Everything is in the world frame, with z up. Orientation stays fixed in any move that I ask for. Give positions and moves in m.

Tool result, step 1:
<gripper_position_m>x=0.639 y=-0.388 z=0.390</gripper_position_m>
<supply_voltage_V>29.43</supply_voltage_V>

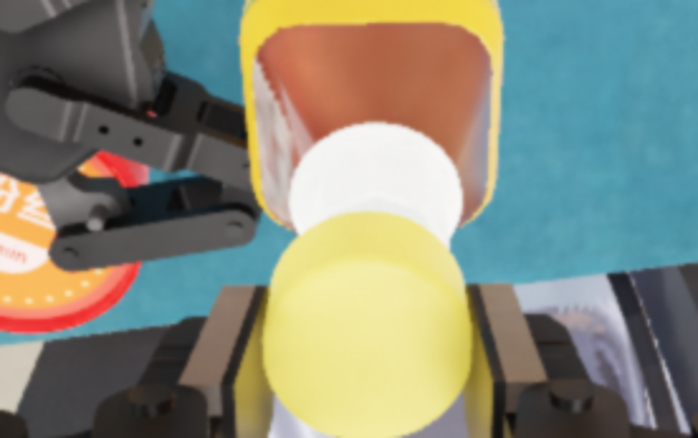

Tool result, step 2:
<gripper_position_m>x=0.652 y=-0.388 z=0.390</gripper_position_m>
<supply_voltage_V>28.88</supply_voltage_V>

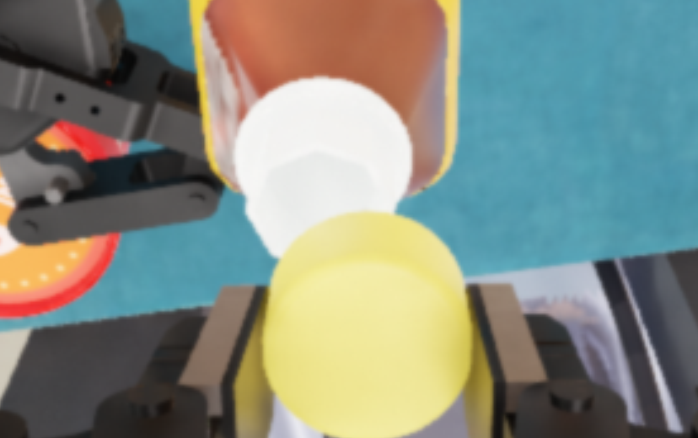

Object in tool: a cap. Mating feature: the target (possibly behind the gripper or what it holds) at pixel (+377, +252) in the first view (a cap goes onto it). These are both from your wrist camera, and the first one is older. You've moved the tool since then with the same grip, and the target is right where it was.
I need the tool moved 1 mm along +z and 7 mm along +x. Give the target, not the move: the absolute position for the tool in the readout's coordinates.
x=0.659 y=-0.388 z=0.391
